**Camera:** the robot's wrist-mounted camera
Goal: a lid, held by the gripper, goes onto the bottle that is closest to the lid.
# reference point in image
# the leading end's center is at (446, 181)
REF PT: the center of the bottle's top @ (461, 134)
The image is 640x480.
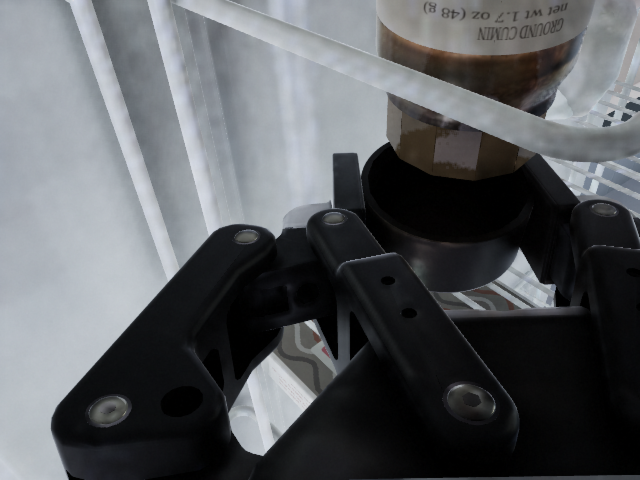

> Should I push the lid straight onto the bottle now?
Not yet. Swing the lid's tail end 2° right, pivoting on its leading end. Move the lid 2 mm right and 12 mm to the far side. Then slide it straight on.
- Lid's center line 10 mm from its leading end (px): (441, 209)
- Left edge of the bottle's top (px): (387, 128)
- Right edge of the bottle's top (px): (538, 141)
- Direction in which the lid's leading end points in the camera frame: [-0.02, -0.69, -0.72]

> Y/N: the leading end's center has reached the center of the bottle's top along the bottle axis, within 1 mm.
No
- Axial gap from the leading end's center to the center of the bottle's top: 7 mm
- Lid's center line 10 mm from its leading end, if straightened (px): (442, 210)
